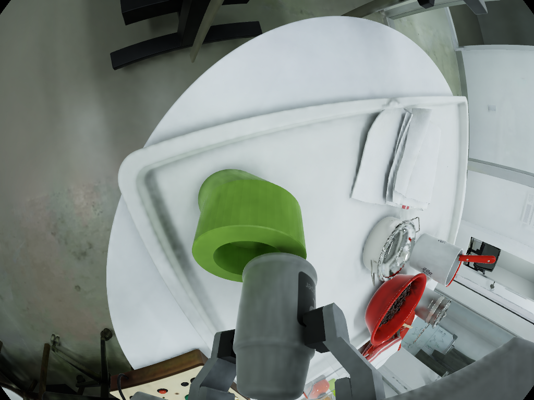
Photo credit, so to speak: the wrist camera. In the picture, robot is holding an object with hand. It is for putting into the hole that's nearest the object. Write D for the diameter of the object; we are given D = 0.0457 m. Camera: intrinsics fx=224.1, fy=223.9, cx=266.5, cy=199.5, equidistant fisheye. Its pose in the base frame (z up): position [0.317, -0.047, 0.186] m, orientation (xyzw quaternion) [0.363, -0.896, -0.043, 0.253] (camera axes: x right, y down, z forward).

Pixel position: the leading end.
(279, 278)
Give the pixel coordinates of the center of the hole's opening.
(248, 260)
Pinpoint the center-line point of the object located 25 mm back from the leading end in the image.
(277, 312)
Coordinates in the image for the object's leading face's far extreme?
(276, 299)
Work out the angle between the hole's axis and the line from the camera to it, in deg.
61
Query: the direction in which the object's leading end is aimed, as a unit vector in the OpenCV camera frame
[0.10, -0.49, 0.87]
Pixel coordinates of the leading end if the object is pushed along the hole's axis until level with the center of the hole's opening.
(279, 260)
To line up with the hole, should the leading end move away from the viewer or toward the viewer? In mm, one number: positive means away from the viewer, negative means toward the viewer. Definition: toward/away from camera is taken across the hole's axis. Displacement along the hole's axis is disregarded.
1.4
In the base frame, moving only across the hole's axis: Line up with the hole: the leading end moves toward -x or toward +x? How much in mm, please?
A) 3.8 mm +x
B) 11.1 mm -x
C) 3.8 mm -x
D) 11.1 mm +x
D
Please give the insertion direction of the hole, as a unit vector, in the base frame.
[0.11, -0.60, -0.79]
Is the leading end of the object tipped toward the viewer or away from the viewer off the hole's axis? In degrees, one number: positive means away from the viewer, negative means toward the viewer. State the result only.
16
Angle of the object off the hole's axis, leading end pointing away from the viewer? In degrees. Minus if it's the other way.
16
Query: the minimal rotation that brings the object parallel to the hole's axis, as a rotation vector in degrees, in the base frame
[-5, -13, 9]
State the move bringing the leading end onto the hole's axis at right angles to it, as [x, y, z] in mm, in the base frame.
[11.1, 13.6, -8.8]
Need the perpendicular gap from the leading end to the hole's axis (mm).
19.7
